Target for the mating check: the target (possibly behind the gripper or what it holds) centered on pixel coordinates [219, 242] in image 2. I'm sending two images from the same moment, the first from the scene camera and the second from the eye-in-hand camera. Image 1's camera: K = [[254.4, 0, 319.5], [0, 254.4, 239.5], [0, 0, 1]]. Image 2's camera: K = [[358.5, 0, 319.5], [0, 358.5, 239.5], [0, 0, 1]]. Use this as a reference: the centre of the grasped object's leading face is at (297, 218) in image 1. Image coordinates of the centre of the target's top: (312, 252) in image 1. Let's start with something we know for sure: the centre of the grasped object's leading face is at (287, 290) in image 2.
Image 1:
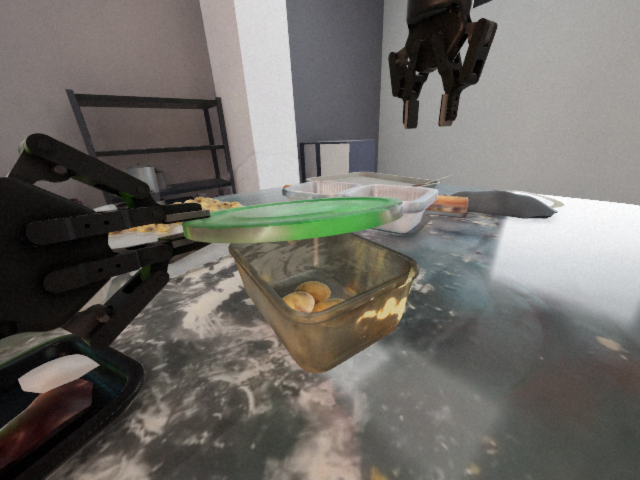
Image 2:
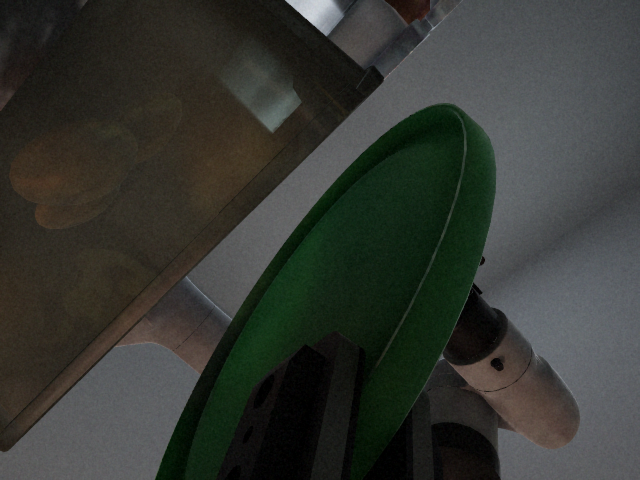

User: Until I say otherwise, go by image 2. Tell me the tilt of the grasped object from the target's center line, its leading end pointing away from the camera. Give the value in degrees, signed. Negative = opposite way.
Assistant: 0
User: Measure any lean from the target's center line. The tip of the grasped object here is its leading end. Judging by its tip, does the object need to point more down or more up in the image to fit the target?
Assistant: up
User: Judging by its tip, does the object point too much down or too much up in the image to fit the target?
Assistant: down
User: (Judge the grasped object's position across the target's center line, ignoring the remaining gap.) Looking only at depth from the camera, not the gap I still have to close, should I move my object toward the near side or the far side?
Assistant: Toward the far side.
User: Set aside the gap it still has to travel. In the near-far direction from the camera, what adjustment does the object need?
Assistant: Move it farther from the camera.
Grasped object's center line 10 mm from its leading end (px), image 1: (296, 207)
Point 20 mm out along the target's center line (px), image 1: (311, 233)
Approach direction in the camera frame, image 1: [0.04, 0.93, 0.38]
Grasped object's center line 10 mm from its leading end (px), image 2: (305, 302)
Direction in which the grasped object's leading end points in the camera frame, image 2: [-0.79, -0.57, -0.21]
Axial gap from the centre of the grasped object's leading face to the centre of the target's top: 35.8 mm
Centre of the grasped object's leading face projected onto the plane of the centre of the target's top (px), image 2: (228, 233)
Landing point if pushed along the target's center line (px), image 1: (299, 251)
